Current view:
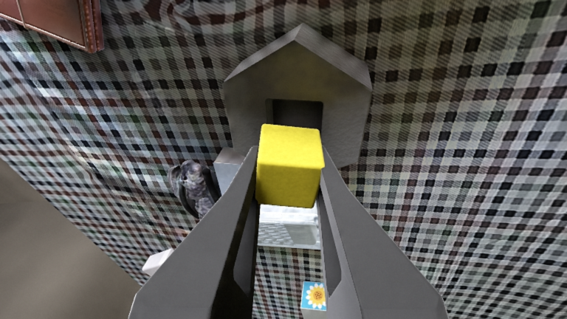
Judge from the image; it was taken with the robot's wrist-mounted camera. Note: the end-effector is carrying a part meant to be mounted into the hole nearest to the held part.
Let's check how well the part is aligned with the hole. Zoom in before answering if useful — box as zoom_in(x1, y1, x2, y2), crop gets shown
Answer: zoom_in(180, 50, 340, 210)
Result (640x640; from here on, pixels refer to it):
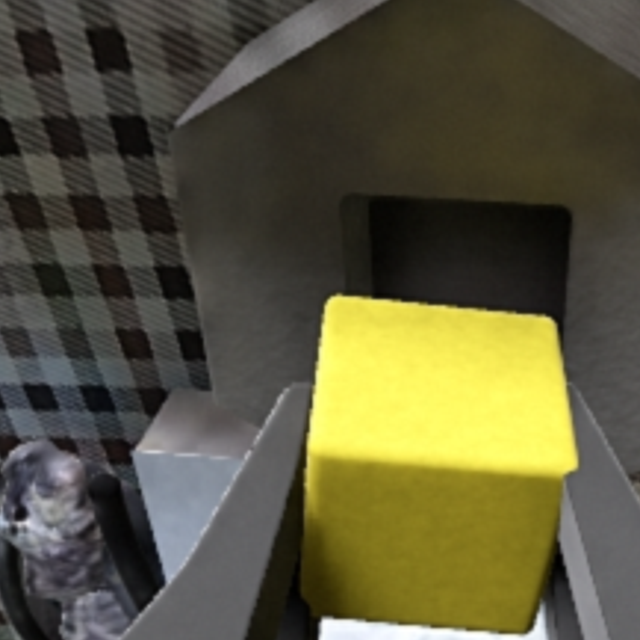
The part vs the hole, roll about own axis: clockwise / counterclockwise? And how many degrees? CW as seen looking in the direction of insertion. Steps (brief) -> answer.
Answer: Across its leading end, its midline runs from (321, 380) to (537, 401)
Matched to the hole, that would run from (321, 392) to (538, 390)
So it's rolled about 8° clockwise
Answer: clockwise, 8°
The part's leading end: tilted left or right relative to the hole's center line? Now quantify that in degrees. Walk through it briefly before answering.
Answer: Leading end at (429, 391)
20 mm back along its center line: (428, 504)
If it were straight, that would be at (400, 496)
The difference has a component of 29.1 px right
At about 9.01 px/mm, that's 29.1 / 9.01 = 3.2 mm
Its tail end leans asin(3.2 / 20) = 9° that way, so its leading end points left
Answer: left, 9°
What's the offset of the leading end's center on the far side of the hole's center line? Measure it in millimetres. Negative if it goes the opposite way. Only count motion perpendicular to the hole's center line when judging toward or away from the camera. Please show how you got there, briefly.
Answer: Leading end at (429, 391), hole at (453, 301)
Gap along the axis ≈ 18.3 mm
Pushed straight in, it lands at (451, 314)
Its miss has a component of 13.3 px to the far side
Scale that way ≈ 6.18 px/mm
Offset = 13.3 / 6.18 = 2.2 mm
Answer: 2.2
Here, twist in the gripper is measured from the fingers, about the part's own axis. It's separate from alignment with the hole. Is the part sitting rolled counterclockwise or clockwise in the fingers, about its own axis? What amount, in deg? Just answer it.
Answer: clockwise, 8°
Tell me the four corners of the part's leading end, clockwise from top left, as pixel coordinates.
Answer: (327, 288), (558, 312), (518, 479), (315, 460)
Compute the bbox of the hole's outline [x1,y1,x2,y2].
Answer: [338, 192, 573, 399]
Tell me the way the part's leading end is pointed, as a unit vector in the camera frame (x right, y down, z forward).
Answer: [0.02, -0.66, 0.75]
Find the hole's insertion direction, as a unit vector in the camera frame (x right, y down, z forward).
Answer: [0.18, -0.62, 0.77]
